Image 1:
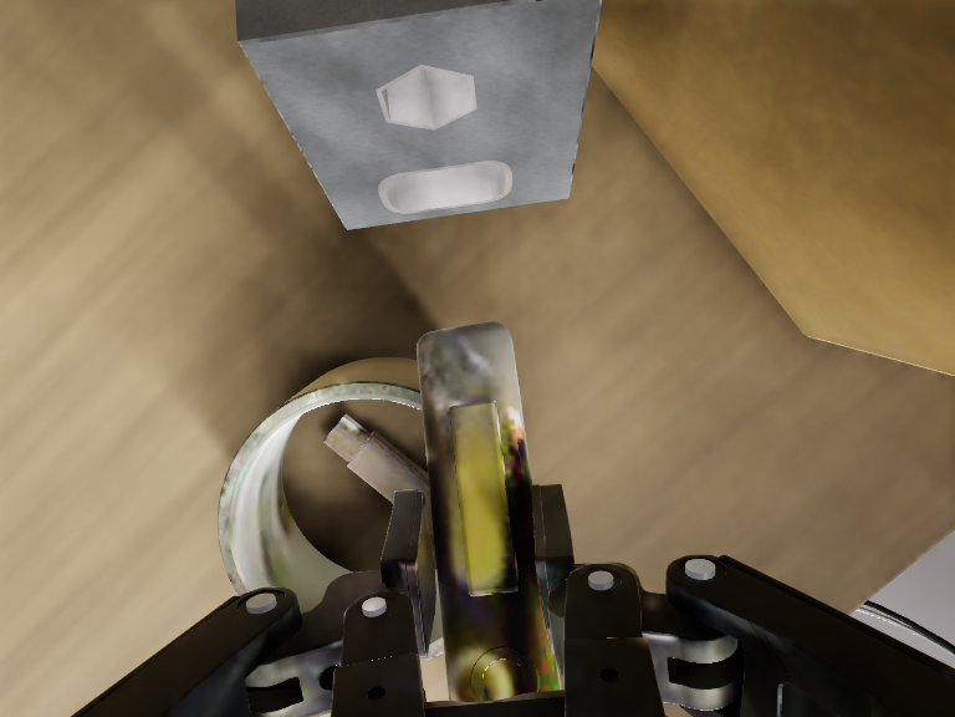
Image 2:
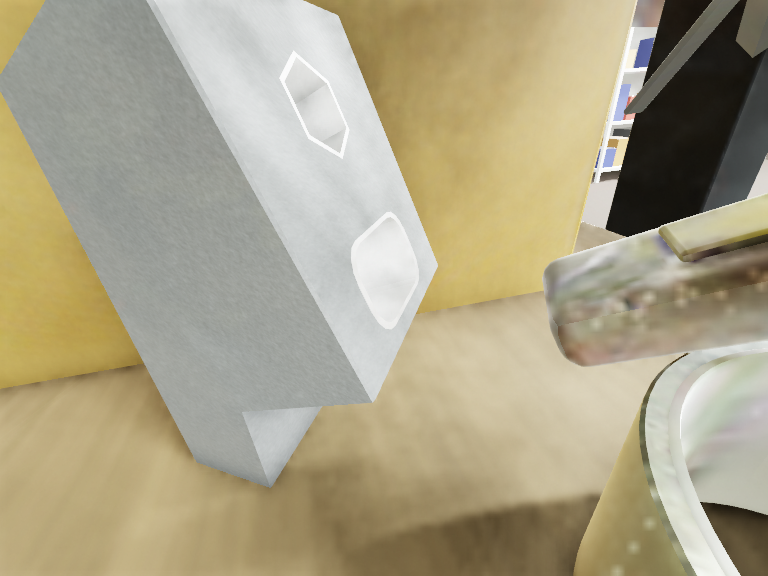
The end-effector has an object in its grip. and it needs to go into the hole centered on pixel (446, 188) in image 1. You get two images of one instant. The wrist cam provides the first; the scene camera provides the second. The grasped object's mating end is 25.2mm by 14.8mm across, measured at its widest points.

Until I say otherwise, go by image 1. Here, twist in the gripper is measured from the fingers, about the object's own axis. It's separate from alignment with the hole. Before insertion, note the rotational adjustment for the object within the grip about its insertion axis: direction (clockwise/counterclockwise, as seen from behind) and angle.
Clockwise, 7°
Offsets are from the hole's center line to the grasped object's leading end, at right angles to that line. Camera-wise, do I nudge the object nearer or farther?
nearer
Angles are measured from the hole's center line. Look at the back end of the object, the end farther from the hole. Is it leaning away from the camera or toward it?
Toward it
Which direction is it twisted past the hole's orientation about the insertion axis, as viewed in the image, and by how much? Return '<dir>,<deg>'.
counterclockwise,7
